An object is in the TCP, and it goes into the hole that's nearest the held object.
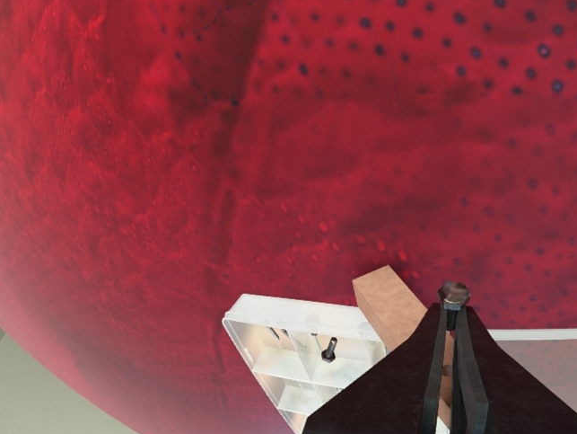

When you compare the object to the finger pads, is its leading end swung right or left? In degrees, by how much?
0 degrees
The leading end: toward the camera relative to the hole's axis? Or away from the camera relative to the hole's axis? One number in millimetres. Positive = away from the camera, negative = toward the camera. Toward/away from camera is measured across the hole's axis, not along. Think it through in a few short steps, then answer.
Leading end at (449, 326), hole at (447, 370)
Gap along the axis ≈ 26.1 mm
Pushed straight in, it lands at (449, 366)
Its miss has a component of 4.6 px away from the camera
Scale that way ≈ 1.95 px/mm
Offset = 4.6 / 1.95 = 2.4 mm
Final answer: +2.4
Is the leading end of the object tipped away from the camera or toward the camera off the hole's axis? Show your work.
Leading end at (449, 326)
20 mm back along its center line: (454, 292)
If it were straight, that would be at (450, 288)
The difference has a component of 4.1 px toward the camera
At about 2.11 px/mm, that's 4.1 / 2.11 = 1.9 mm
Its tail end leans asin(1.9 / 20) = 5° that way, so its leading end points away from the camera
Final answer: Away
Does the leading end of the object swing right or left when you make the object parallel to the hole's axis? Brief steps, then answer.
Leading end at (449, 326)
20 mm back along its center line: (454, 292)
If it were straight, that would be at (450, 288)
The difference has a component of 4.2 px right
At about 3.0 px/mm, that's 4.2 / 3.0 = 1.4 mm
Its tail end leans asin(1.4 / 20) = 4° that way, so its leading end points left
Final answer: Right
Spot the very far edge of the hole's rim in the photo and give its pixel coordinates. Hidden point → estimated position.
(448, 364)
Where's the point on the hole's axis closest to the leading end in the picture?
(448, 331)
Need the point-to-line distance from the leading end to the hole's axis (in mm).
2.4
